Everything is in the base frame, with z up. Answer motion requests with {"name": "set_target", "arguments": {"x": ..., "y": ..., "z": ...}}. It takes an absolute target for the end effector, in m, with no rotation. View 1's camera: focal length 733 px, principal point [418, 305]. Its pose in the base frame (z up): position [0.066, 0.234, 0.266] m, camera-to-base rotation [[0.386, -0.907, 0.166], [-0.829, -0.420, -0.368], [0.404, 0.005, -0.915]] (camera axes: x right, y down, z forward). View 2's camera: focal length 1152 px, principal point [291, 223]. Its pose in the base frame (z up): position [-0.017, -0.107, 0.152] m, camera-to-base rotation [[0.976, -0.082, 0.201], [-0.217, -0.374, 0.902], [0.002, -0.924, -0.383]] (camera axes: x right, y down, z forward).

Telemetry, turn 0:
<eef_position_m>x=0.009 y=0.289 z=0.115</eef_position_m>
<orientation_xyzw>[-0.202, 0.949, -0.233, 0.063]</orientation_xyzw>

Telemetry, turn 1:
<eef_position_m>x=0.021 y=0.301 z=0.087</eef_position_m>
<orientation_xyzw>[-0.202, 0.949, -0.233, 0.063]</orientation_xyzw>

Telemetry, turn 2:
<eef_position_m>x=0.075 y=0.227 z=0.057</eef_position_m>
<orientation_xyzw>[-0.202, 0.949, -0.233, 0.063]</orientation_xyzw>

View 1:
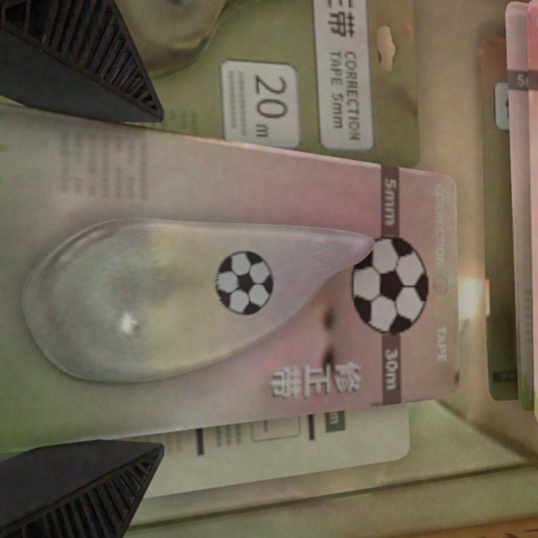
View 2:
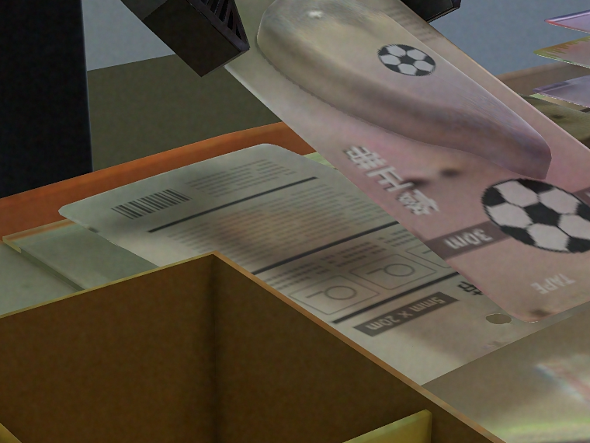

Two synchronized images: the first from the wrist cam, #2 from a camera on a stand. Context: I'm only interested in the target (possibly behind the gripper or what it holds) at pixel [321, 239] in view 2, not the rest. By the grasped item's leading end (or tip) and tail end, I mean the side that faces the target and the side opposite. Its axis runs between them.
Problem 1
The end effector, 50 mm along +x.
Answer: {"name": "set_target", "arguments": {"x": 0.125, "y": 0.227, "z": 0.057}}
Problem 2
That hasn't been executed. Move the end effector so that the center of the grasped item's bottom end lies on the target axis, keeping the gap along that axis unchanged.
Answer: {"name": "set_target", "arguments": {"x": 0.048, "y": 0.234, "z": 0.057}}
